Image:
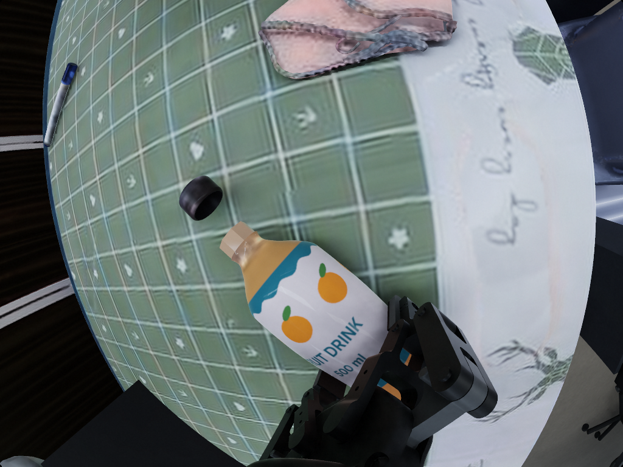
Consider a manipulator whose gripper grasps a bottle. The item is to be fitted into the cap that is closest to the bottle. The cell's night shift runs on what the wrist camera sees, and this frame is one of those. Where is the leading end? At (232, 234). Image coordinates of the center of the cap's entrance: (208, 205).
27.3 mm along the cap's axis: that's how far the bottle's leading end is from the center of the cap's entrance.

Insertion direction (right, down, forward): [-0.76, -0.65, 0.06]
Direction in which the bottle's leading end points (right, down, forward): [-0.77, -0.64, 0.05]
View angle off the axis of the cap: 66 deg
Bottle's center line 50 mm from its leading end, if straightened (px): (287, 284)
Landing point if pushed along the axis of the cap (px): (205, 209)
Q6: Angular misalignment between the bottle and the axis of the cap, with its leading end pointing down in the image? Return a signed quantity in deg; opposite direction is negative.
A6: 1
